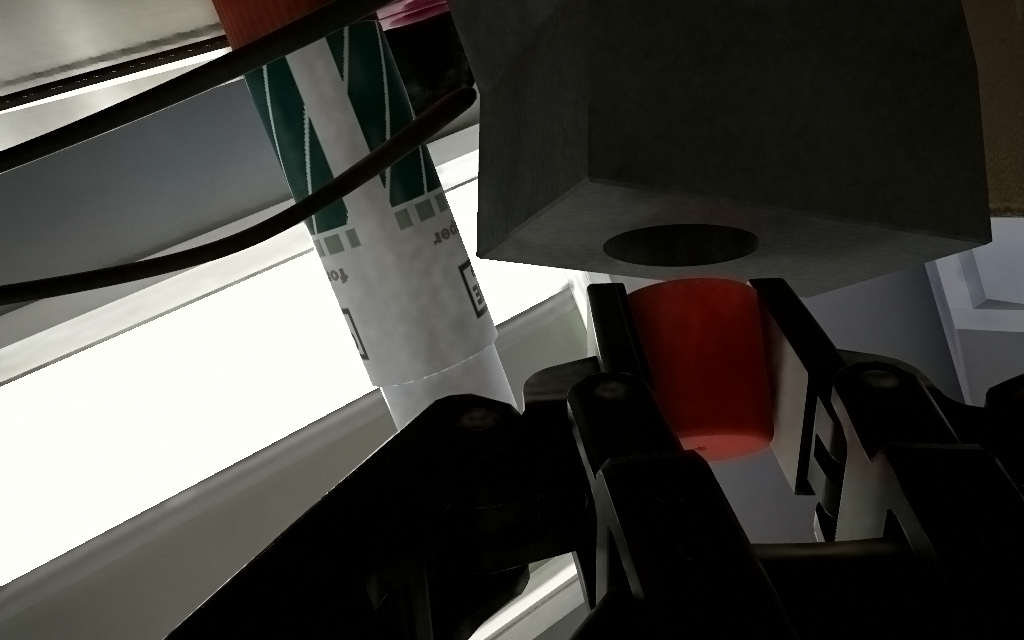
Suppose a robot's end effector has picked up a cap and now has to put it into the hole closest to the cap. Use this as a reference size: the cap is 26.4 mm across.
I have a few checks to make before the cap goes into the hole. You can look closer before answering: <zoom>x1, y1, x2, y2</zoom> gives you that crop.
<zoom>530, 80, 890, 440</zoom>
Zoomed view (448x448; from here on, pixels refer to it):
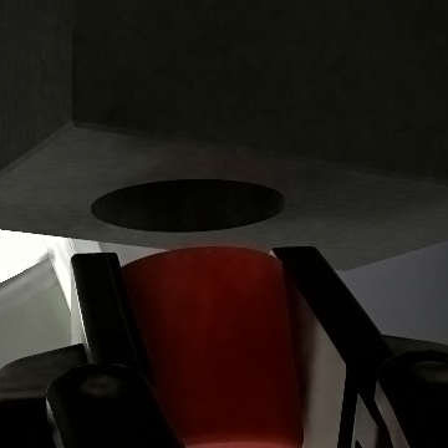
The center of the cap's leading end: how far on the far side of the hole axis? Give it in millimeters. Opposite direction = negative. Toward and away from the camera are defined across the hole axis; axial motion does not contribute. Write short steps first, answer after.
Leading end at [192, 280], hole at [187, 207]
Gap along the axis ≈ 11.0 mm
Pushed straight in, it lands at [191, 207]
Its miss has a component of 0.1 px towards the camera
Scale that way ≈ 1.84 px/mm
Offset = 0.1 / 1.84 = 0.1 mm
Answer: -0.1
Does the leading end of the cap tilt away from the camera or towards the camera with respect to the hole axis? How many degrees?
8° away
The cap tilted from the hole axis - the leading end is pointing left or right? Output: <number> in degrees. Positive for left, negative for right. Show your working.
Leading end at [192, 280]
20 mm back along its center line: [207, 414]
If it were straight, that would be at [195, 418]
The difference has a component of 11.9 px right
At about 7.24 px/mm, that's 11.9 / 7.24 = 1.6 mm
Its tail end leans asin(1.6 / 20) = 5° that way, so its leading end points left
Answer: 5
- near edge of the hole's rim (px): [186, 179]
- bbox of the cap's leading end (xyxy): [101, 245, 285, 311]
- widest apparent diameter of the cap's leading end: 185 px
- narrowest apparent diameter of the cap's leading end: 64 px
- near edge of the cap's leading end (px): [191, 246]
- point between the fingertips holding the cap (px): [189, 313]
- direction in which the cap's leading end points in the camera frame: [-0.04, -0.94, 0.35]
